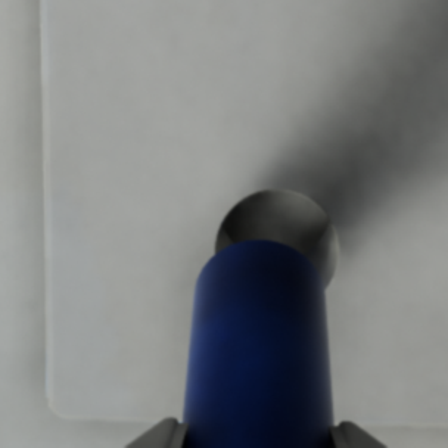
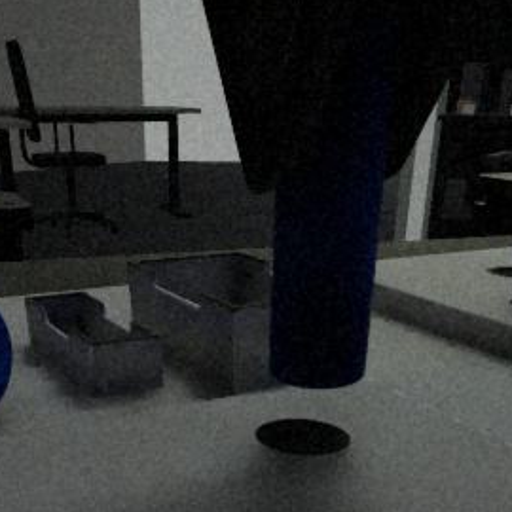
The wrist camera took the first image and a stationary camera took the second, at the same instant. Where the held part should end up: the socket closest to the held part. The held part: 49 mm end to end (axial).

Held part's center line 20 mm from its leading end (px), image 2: (325, 246)
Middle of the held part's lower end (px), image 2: (316, 375)
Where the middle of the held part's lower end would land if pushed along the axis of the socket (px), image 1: (260, 253)
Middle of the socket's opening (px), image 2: (303, 435)
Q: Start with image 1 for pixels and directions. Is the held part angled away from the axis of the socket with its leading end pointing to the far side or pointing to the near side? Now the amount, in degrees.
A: 0°
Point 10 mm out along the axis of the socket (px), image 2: (307, 378)
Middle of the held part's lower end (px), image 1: (259, 296)
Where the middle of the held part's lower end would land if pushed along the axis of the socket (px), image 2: (312, 433)
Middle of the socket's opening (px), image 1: (274, 251)
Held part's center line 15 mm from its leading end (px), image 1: (259, 369)
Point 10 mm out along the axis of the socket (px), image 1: (274, 294)
